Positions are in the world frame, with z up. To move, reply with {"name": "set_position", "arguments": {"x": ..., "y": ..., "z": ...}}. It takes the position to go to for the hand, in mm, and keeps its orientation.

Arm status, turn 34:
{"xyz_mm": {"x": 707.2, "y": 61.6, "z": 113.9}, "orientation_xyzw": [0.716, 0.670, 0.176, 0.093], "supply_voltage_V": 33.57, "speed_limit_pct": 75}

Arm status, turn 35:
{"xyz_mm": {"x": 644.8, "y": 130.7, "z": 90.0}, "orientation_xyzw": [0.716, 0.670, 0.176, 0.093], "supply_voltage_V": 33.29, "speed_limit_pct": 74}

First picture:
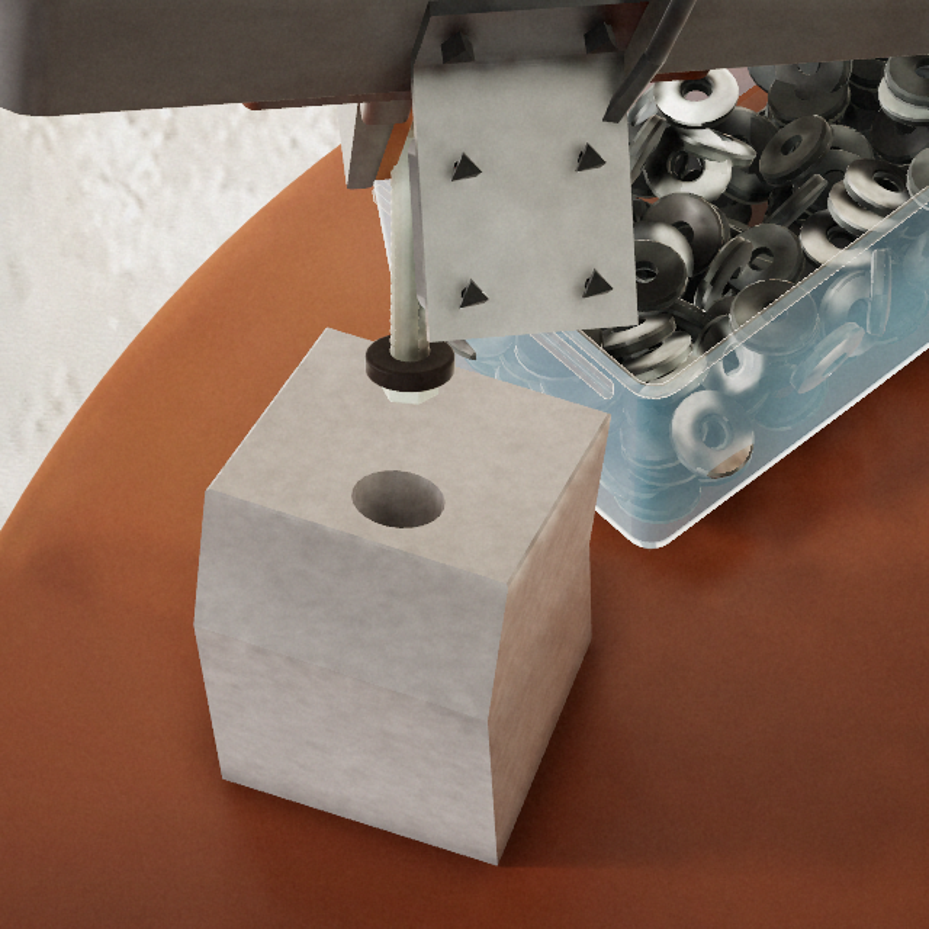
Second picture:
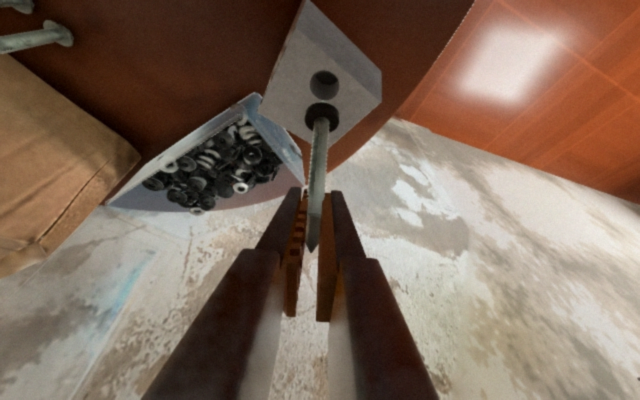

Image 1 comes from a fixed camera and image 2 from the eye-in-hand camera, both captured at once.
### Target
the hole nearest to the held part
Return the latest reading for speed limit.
74%

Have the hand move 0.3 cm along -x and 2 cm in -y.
{"name": "set_position", "arguments": {"x": 641.8, "y": 110.7, "z": 90.0}}

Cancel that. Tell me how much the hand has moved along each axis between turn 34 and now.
{"x": -62.4, "y": 69.1, "z": -23.9}

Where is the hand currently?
{"x": 644.8, "y": 130.7, "z": 90.0}
